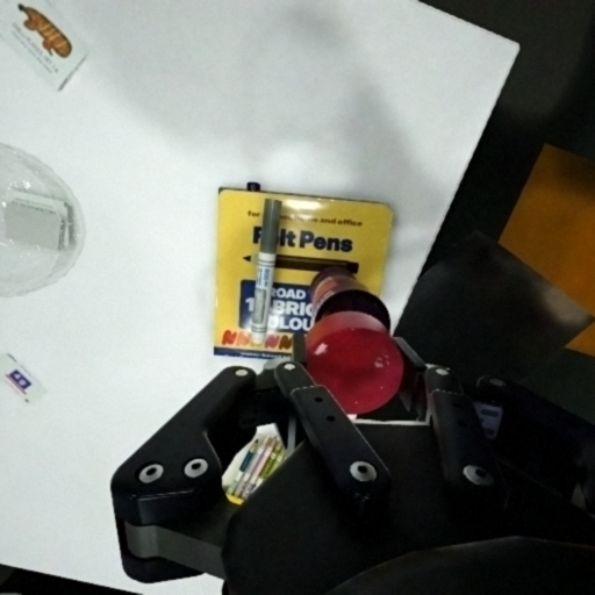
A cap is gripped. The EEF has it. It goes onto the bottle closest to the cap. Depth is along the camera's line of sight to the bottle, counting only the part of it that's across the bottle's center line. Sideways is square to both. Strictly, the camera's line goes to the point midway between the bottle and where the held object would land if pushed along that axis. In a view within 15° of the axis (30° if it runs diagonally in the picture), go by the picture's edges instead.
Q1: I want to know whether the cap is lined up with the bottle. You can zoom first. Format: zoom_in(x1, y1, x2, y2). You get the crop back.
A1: zoom_in(260, 250, 440, 430)
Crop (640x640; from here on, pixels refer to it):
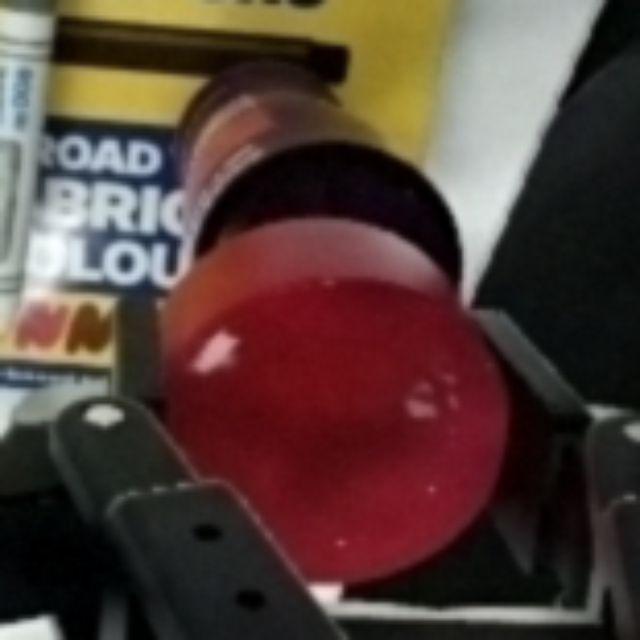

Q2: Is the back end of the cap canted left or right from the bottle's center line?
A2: left

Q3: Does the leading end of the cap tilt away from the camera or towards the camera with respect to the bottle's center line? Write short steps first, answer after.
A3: If it were straight, the cap would be seen about 27° from end-on
It's seen about 32° from end-on
Its back end leans 32 - 27 = 5° away from the camera, so its leading end points towards the camera
Answer: towards
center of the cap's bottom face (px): (307, 366)
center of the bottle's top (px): (339, 297)
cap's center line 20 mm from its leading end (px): (329, 443)
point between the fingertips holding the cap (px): (299, 353)
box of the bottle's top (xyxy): [217, 180, 460, 407]
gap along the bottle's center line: 21.6 mm
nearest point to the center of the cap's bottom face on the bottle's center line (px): (367, 350)
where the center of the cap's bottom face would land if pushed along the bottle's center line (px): (286, 311)
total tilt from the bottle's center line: 5 degrees
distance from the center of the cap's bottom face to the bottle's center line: 9.3 mm
